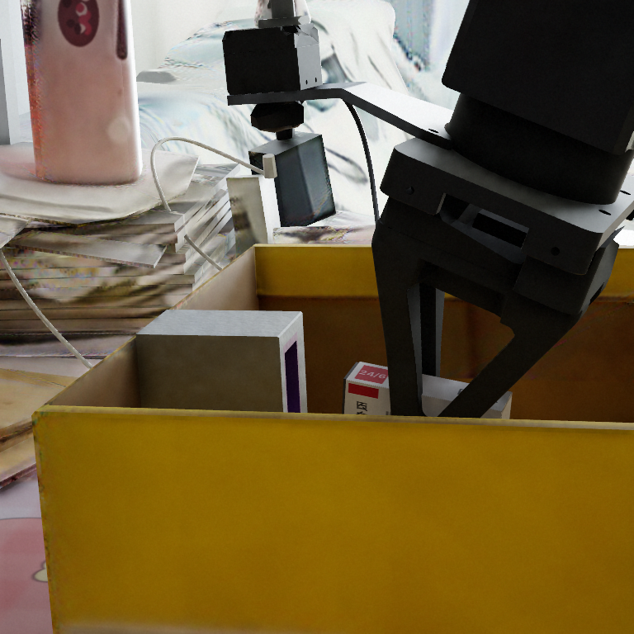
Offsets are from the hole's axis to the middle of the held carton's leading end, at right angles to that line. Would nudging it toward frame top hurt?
No

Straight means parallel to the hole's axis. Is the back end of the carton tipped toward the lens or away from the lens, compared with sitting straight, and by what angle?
Toward the lens, 3°

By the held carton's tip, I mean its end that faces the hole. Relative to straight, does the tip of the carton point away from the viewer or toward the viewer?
away

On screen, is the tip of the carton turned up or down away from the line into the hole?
up

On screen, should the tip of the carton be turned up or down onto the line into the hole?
down

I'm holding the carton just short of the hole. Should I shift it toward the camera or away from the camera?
I should shift it away from the camera.

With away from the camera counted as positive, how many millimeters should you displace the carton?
5 mm

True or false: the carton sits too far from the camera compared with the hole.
False
